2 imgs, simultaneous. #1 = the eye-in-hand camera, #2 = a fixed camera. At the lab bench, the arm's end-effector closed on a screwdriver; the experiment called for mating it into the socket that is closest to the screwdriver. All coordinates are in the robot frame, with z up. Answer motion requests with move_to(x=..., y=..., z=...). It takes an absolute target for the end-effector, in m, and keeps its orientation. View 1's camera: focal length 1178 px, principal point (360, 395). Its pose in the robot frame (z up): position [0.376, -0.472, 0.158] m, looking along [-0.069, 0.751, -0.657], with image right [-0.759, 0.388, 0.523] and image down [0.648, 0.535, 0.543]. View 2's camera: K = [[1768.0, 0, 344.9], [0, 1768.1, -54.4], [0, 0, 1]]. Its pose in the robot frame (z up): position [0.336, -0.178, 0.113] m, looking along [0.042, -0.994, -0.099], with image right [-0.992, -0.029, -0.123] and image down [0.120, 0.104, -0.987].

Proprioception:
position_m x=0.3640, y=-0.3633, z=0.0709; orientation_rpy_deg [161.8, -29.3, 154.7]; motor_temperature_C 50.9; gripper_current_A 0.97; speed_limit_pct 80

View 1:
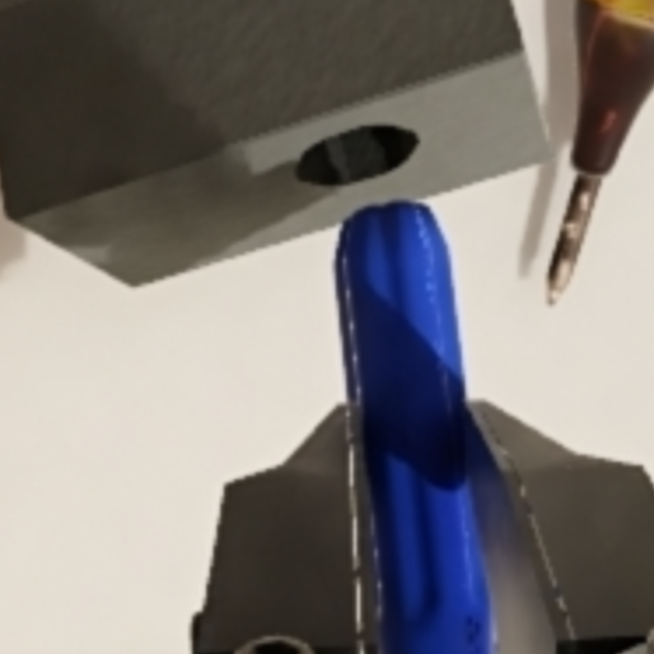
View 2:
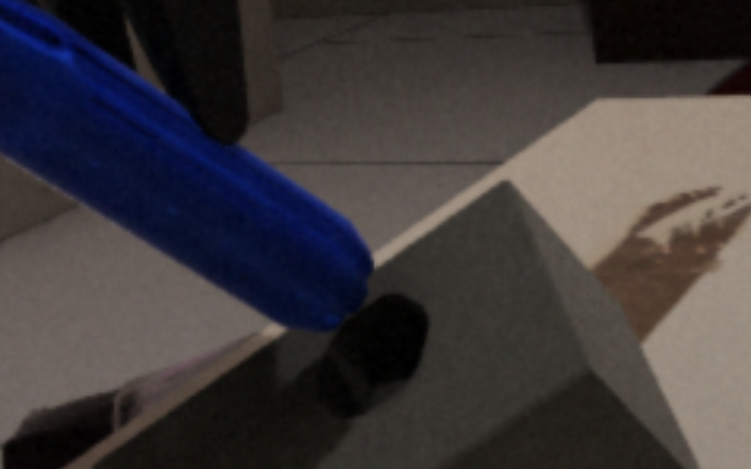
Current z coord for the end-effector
0.0709 m
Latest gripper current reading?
0.97 A
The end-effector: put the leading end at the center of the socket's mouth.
move_to(x=0.3619, y=-0.3654, z=0.0624)
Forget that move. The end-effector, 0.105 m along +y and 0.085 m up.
move_to(x=0.3640, y=-0.2583, z=0.1559)
